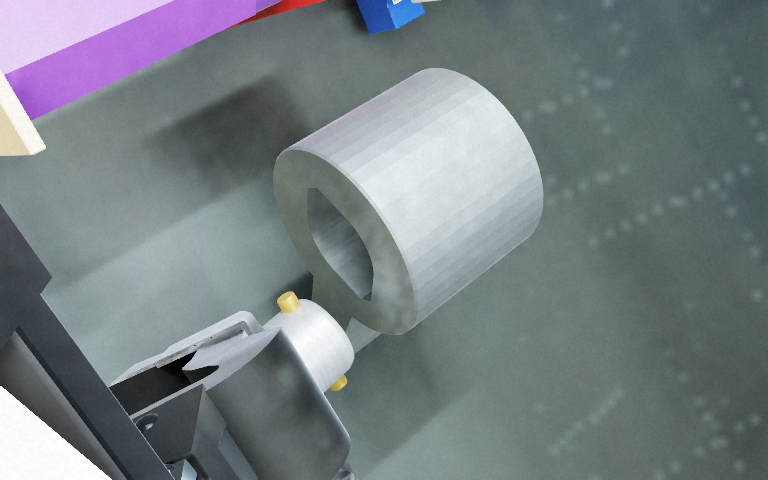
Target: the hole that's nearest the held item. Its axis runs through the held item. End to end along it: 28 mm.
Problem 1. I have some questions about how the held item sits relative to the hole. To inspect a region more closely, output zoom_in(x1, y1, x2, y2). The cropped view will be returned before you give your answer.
zoom_in(180, 130, 530, 480)
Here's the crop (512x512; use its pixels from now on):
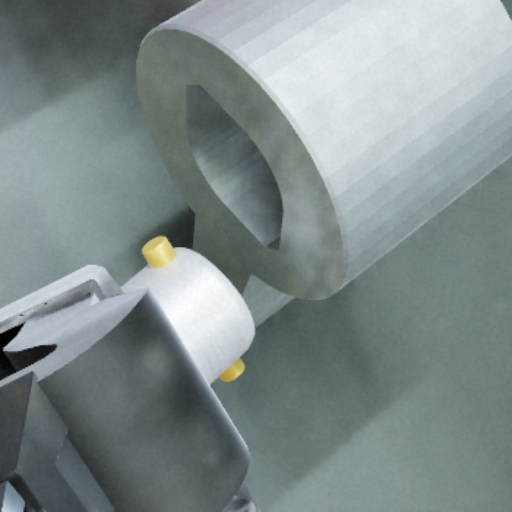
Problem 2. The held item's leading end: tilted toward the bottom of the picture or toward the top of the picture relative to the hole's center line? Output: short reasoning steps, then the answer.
Leading end at (213, 293)
10 mm back along its center line: (165, 335)
If it were straight, that would be at (161, 331)
The difference has a component of 5.6 px toward the bottom of the picture
At about 6.76 px/mm, that's 5.6 / 6.76 = 0.8 mm
Its rear end leans asin(0.8 / 10) = 5° that way, so its leading end points toward the top of the picture
Final answer: up
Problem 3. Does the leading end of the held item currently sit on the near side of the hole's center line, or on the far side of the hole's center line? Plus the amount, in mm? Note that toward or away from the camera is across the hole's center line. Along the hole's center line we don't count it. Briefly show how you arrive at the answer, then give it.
Leading end at (213, 293), hole at (233, 168)
Gap along the axis ≈ 9.1 mm
Pushed straight in, it lands at (258, 260)
Its miss has a component of 32.9 px to the far side
Scale that way ≈ 2.64 px/mm
Offset = 32.9 / 2.64 = 12.5 mm
Final answer: far side, 12.5 mm
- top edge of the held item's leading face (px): (173, 245)
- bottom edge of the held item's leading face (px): (253, 341)
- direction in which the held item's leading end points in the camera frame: [0.68, -0.57, 0.46]
